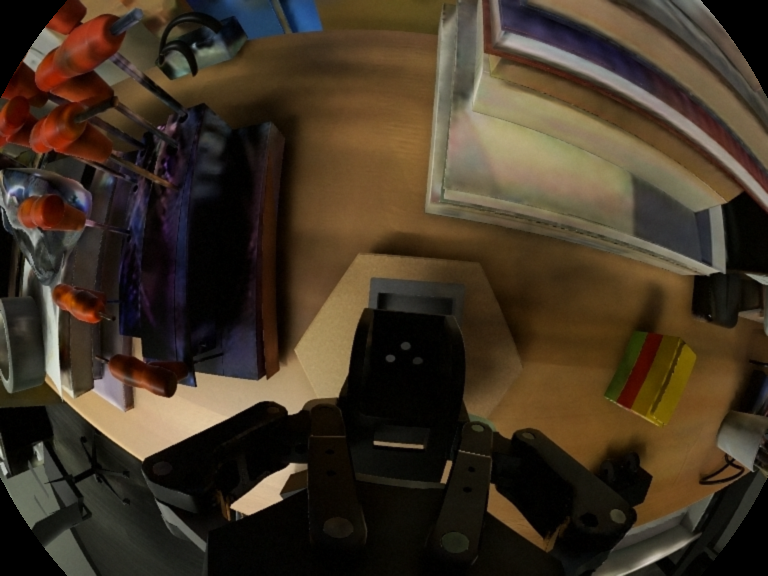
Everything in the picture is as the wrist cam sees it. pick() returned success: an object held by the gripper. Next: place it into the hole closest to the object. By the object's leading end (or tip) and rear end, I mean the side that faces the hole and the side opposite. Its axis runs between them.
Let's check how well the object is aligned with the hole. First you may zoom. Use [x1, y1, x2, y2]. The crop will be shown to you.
[270, 220, 540, 490]
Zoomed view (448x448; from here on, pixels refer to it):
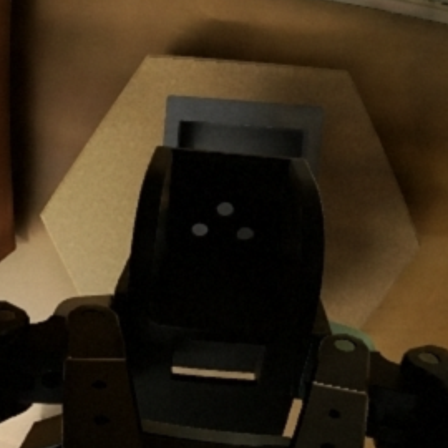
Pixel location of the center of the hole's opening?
[234, 237]
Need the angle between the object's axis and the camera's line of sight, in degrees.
30 deg
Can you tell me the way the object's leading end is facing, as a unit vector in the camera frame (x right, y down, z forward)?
[0.07, -0.20, 0.98]
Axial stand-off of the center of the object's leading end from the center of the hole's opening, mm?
Hard to tell from nearly end-on: about 19 to 38 mm. A look from the side would settle it.
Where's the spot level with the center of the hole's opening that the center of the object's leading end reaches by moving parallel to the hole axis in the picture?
[217, 249]
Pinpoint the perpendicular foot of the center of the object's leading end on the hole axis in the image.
[236, 257]
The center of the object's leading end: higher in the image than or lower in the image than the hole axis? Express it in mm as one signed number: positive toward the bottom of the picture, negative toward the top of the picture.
5
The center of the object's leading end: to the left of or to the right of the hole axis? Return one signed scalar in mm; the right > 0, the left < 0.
-6
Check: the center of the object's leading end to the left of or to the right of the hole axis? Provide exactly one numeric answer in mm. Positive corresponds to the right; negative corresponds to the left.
-6
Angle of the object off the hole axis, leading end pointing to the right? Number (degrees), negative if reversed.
1
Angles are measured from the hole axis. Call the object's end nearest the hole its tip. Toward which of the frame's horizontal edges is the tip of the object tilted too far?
Toward the top edge
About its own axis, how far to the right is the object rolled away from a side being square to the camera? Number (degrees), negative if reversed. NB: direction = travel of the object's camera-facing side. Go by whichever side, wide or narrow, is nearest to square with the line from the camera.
4
